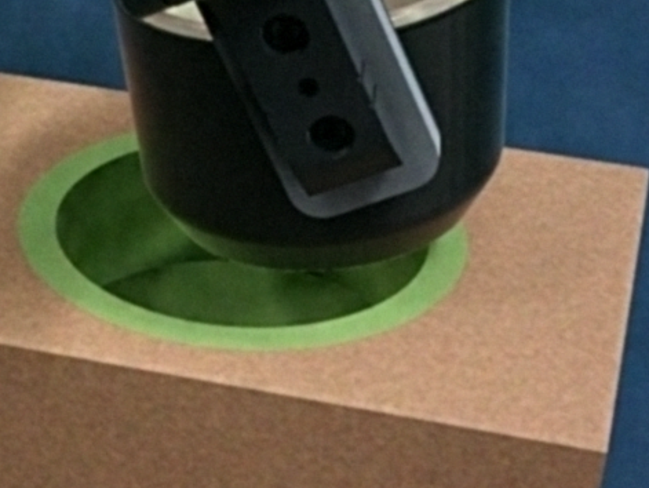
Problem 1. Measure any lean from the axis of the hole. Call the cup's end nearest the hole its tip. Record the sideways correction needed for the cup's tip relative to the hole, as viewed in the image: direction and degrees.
Left, 8°
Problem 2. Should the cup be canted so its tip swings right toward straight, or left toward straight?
Left
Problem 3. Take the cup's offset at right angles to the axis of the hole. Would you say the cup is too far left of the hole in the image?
No
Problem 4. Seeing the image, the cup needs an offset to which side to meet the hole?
The left
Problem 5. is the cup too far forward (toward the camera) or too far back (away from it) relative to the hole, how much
too far forward, 1.0 mm
